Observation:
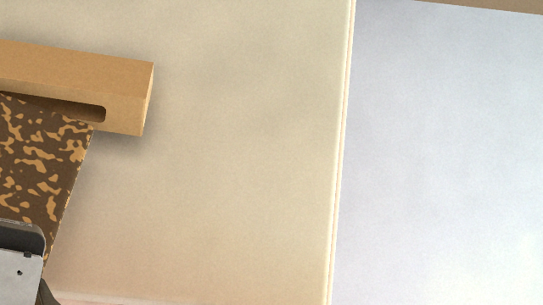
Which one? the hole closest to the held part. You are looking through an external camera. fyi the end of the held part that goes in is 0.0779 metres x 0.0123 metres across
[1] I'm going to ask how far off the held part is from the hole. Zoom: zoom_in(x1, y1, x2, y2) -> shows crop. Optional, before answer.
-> zoom_in(0, 60, 160, 220)
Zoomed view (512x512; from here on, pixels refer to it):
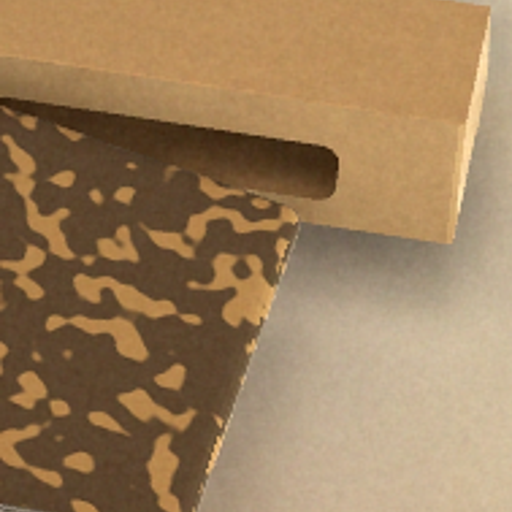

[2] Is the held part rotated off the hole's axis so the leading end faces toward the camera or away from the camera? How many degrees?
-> Toward, 14 deg
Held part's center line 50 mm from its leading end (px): (31,355)
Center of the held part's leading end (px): (111,155)
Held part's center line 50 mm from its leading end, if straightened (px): (66,320)

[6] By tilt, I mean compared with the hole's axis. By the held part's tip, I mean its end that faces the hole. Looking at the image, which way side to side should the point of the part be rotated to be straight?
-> Left

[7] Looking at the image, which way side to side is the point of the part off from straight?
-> Right
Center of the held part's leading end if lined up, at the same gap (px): (130,160)
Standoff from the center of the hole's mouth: 5.0 mm

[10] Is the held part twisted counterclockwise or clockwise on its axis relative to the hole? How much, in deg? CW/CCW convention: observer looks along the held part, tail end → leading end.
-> Clockwise, 9 deg
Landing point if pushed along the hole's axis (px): (116,139)
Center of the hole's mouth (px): (135,144)
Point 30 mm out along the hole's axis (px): (108,241)
